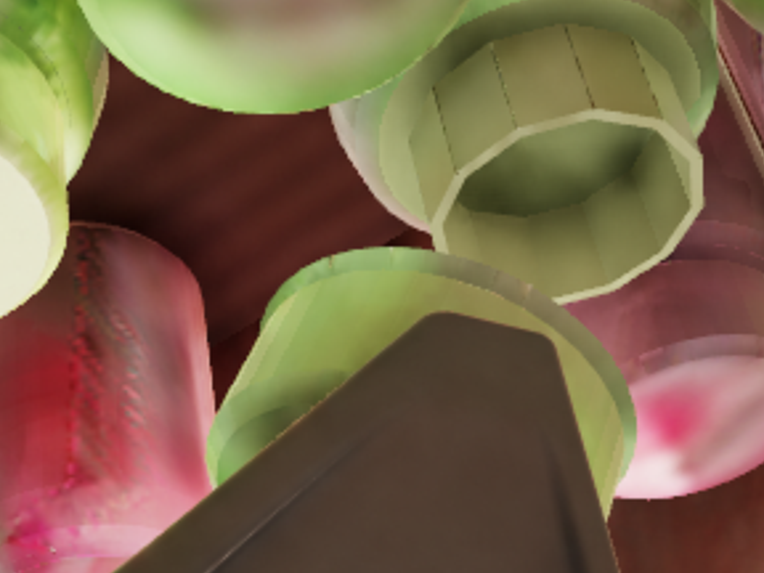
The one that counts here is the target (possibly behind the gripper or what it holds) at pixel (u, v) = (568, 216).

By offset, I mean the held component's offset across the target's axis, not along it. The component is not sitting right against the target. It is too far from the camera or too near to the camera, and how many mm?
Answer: Too near to the camera, by 8.8 mm.
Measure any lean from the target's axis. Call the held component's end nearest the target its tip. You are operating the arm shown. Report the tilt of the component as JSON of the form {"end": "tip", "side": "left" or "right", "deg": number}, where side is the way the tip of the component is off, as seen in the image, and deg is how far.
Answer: {"end": "tip", "side": "right", "deg": 25}
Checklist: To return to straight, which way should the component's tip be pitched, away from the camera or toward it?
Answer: The tip should be pitched 13° toward the camera.
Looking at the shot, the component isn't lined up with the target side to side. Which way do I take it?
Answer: Right
